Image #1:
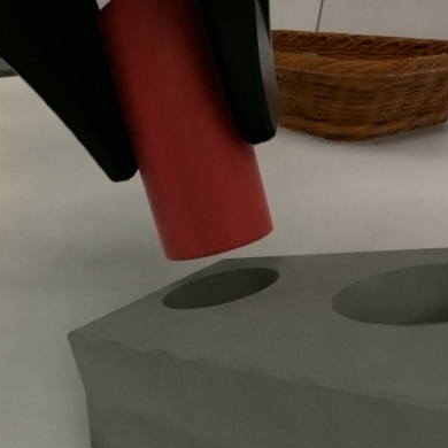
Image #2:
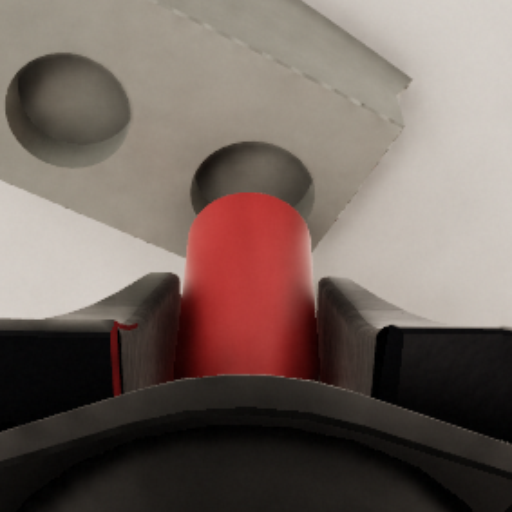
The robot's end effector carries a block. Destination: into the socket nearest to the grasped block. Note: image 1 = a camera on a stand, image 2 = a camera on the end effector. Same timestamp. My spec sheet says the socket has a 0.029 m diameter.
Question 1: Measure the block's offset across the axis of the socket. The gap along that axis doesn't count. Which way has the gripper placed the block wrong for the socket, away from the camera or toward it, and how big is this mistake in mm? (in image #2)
Away from the camera, 7 mm.
